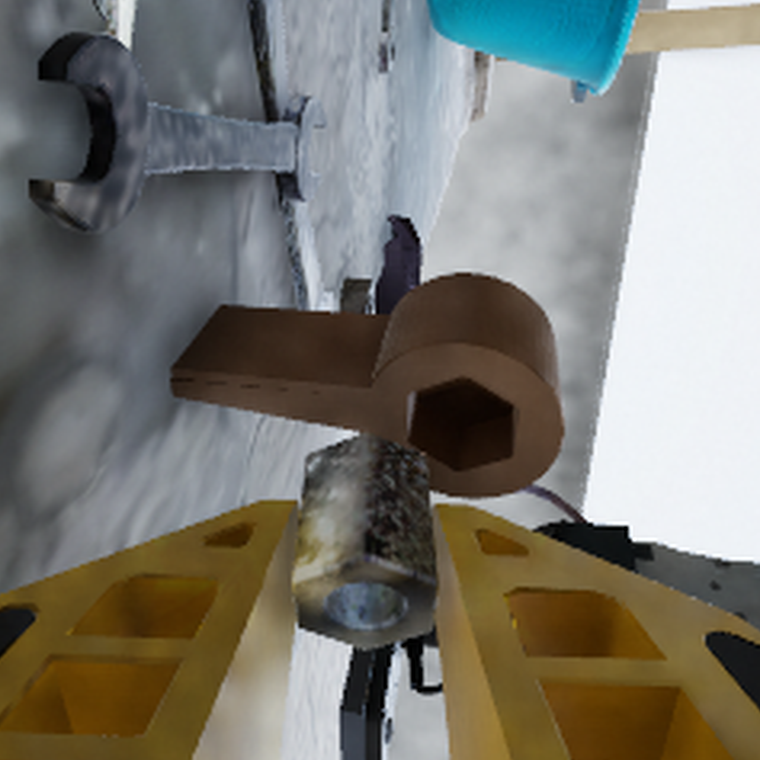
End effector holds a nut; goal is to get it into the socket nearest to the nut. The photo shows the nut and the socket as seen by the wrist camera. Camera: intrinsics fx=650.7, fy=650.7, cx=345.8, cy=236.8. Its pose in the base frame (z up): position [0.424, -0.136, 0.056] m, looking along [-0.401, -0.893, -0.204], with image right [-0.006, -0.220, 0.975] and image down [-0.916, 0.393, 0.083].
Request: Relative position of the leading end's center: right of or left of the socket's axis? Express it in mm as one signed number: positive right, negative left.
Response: -13.1

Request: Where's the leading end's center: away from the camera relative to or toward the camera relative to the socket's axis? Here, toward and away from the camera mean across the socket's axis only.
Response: toward

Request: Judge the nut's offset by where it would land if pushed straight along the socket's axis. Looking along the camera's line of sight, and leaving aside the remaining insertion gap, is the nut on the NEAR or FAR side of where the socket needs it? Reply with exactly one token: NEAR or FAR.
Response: NEAR

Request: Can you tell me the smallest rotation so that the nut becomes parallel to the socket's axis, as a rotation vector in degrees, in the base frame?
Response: [-11, 0, -6]

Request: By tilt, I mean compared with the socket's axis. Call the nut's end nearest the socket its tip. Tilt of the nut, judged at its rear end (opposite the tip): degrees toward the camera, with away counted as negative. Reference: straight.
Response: -5°

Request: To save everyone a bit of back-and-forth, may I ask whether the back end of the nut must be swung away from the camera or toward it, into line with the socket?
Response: Toward

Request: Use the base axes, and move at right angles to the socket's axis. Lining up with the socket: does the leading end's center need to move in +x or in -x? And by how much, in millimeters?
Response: 3.8 mm -x

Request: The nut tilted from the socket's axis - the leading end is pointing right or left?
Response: left
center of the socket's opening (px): [461, 425]
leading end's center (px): [366, 479]
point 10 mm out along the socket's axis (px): [456, 468]
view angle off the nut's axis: 51 deg
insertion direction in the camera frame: [0.22, -0.41, 0.88]
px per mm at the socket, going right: 6.0
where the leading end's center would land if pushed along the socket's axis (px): [387, 398]
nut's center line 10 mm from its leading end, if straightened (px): [351, 535]
